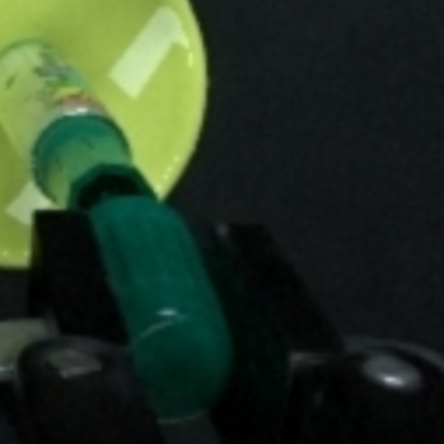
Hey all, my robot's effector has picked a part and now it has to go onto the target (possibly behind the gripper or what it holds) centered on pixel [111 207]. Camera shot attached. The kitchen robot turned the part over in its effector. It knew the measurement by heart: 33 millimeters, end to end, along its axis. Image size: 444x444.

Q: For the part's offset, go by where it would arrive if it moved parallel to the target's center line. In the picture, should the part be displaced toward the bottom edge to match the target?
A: No

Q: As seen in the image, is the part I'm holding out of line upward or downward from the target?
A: downward

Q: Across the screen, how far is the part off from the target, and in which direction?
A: 1.4 mm to the right

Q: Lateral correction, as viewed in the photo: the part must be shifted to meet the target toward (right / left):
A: Left

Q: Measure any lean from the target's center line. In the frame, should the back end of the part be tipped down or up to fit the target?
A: up

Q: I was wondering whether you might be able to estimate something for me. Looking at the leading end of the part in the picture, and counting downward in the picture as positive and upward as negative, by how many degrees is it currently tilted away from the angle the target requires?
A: -7°

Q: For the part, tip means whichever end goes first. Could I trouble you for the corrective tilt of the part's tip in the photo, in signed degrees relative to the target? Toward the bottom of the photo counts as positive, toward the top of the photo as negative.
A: +7°
